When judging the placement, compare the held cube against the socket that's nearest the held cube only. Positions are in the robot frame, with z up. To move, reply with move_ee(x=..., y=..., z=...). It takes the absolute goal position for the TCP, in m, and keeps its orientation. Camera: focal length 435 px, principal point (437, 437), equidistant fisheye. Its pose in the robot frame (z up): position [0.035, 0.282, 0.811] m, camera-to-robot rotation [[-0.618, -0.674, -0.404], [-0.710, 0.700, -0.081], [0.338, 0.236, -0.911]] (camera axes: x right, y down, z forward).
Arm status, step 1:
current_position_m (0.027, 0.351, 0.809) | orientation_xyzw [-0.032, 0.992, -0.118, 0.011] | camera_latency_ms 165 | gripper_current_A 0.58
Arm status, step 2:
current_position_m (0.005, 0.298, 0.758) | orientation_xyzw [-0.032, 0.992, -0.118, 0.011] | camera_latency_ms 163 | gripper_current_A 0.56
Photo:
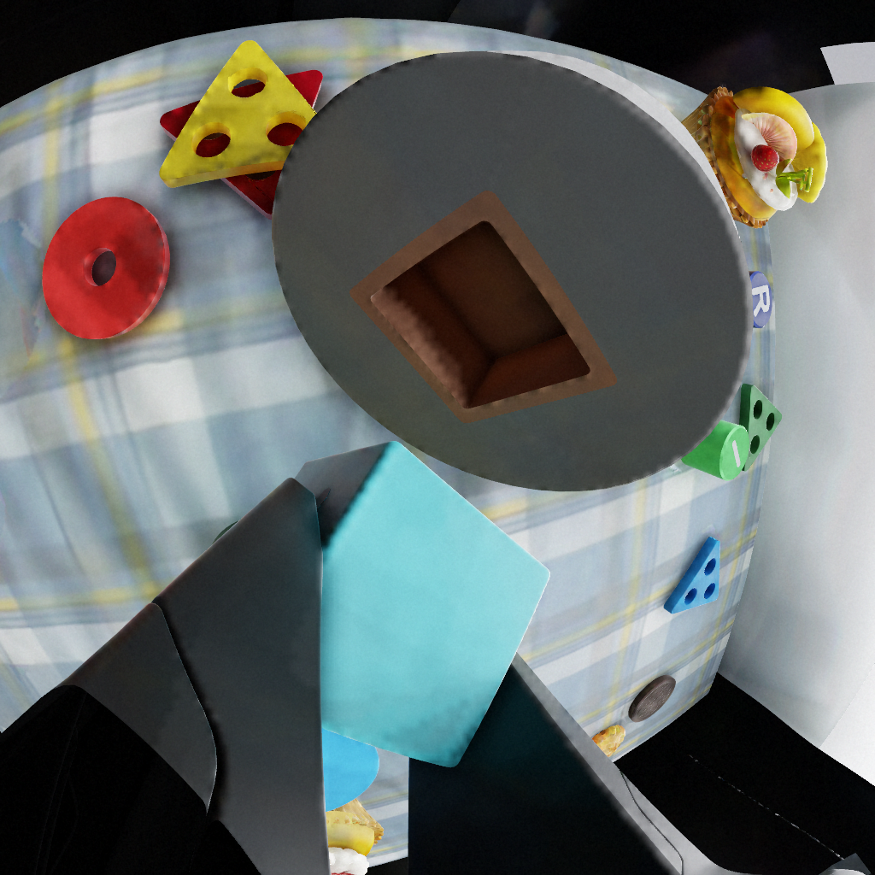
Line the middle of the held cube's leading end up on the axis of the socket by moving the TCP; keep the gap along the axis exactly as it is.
move_ee(x=0.014, y=0.298, z=0.758)
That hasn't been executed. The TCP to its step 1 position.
move_ee(x=0.027, y=0.351, z=0.809)
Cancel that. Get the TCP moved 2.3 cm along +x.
move_ee(x=0.028, y=0.298, z=0.758)
